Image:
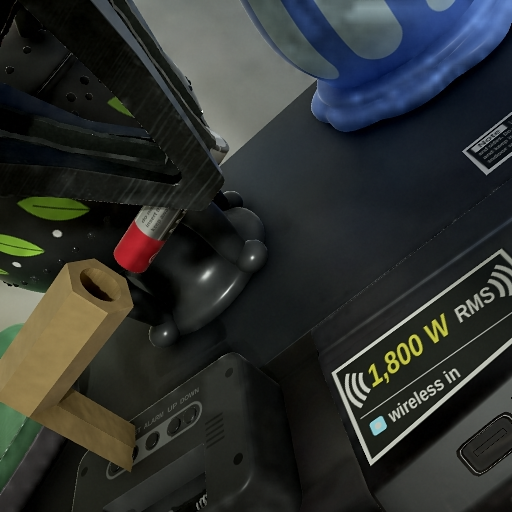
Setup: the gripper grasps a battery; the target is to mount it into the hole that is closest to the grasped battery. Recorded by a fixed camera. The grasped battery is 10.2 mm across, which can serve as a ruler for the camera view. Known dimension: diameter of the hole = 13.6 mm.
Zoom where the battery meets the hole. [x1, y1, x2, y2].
[20, 160, 210, 350]
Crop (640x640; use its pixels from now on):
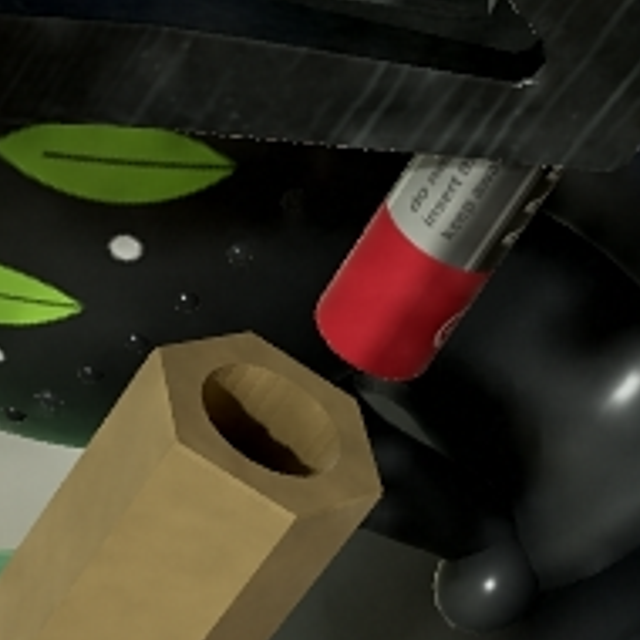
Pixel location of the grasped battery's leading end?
(362, 350)
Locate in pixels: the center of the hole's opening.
(272, 419)
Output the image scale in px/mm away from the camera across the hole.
6.5
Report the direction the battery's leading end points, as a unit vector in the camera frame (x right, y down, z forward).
[-0.57, 0.71, 0.41]
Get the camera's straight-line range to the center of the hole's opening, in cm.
18.6 cm
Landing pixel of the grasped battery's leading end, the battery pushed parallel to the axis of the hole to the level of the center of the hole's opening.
(265, 481)
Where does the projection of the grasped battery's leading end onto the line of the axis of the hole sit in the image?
(365, 291)
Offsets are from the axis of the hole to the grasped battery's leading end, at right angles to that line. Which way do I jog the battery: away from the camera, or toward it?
away
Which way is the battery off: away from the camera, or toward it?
toward
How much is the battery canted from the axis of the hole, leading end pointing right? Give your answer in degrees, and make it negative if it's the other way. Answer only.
+2
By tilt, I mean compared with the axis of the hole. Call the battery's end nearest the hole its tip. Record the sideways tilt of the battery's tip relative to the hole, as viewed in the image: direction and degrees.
Right, 2°
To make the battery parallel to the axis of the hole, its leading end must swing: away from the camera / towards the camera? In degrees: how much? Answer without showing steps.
0°
